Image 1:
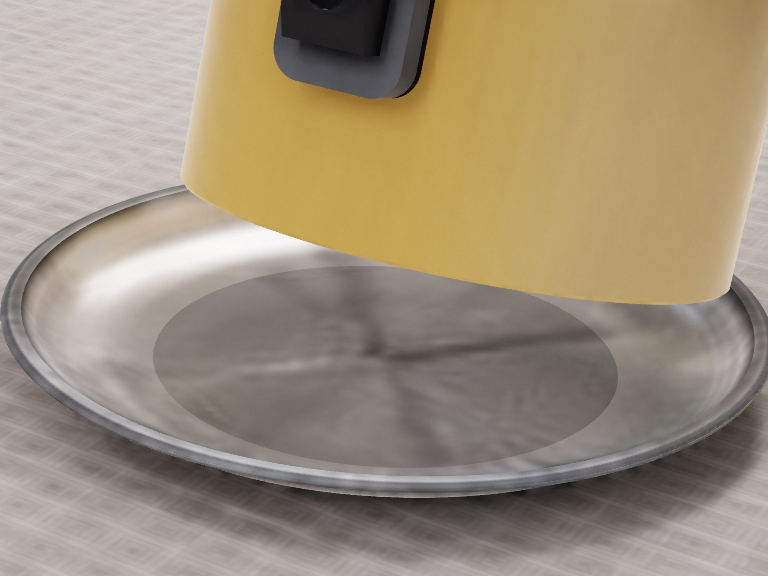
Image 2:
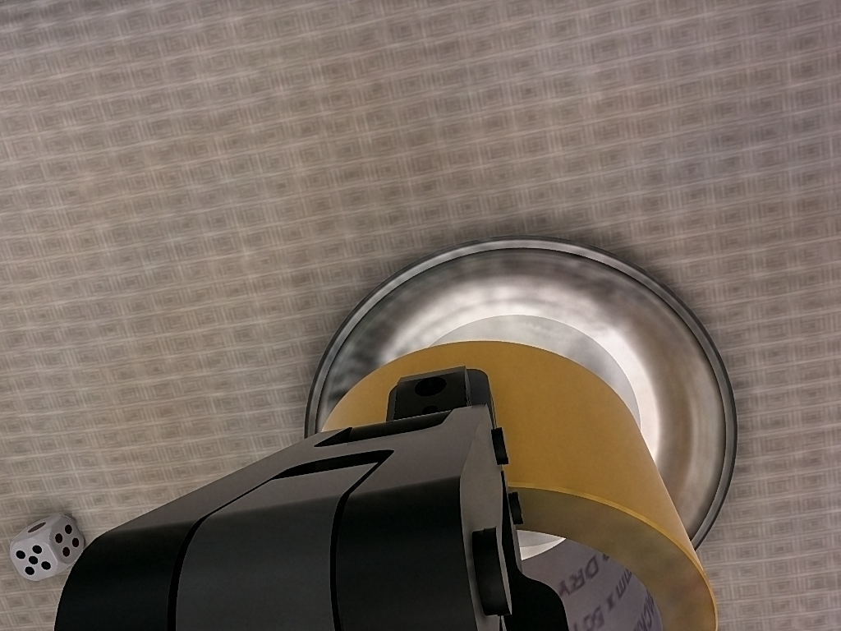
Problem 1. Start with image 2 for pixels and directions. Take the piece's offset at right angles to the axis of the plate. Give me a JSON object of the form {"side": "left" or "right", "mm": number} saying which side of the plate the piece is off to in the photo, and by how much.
{"side": "left", "mm": 13.0}
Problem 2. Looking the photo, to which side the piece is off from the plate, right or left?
Left
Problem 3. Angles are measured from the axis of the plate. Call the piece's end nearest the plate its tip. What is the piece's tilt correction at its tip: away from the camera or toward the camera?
The tip needs 15° away from the camera.
